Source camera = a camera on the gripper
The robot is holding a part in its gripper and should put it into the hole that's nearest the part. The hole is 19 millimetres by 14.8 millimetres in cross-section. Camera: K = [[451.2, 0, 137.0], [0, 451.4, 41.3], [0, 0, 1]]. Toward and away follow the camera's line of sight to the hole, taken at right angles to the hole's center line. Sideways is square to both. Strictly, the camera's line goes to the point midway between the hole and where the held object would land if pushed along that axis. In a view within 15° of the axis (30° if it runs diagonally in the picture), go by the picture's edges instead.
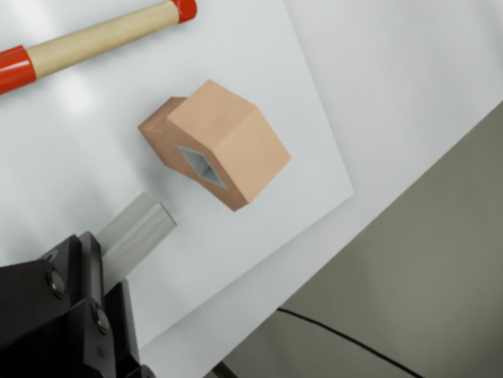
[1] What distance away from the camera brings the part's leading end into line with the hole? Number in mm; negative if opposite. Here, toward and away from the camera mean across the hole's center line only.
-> +4.7
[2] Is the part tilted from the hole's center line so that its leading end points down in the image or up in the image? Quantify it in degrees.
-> 1 degree down
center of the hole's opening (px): (200, 166)
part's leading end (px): (160, 207)
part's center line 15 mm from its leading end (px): (128, 237)
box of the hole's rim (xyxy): [179, 147, 224, 186]
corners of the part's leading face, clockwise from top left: (143, 190), (160, 201), (177, 225), (160, 212)
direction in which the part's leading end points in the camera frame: [0.75, -0.58, 0.32]
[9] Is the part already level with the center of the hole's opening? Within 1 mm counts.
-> no
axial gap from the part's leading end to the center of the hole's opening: 22.6 mm
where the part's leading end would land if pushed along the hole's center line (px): (203, 164)
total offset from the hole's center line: 4.7 mm
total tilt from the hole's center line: 1 degree
